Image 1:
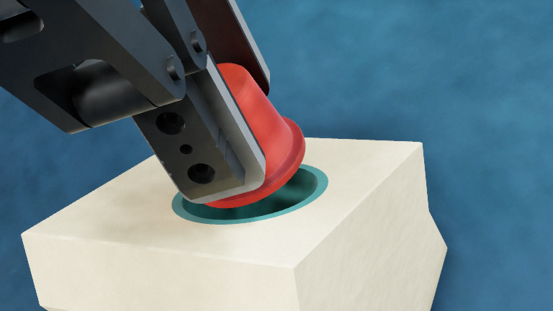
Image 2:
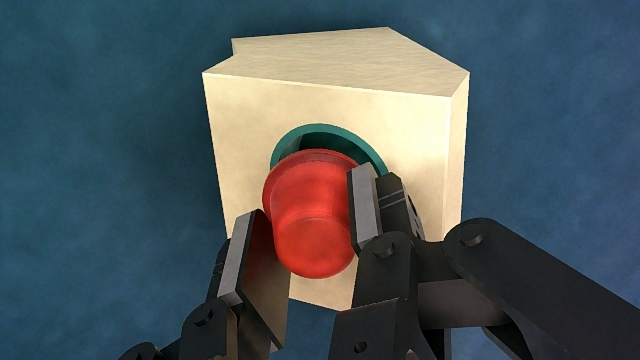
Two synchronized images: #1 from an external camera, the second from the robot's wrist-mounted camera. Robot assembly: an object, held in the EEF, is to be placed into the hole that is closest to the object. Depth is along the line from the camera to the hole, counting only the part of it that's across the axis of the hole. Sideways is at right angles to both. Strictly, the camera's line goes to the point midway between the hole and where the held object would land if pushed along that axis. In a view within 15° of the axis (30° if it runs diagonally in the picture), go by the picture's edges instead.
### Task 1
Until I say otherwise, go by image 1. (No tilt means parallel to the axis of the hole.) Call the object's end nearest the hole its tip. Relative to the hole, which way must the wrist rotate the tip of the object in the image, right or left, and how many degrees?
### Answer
Left, 15 degrees

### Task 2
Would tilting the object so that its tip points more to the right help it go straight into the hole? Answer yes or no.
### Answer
no

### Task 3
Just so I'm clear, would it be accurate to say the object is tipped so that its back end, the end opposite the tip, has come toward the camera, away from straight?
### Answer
Yes
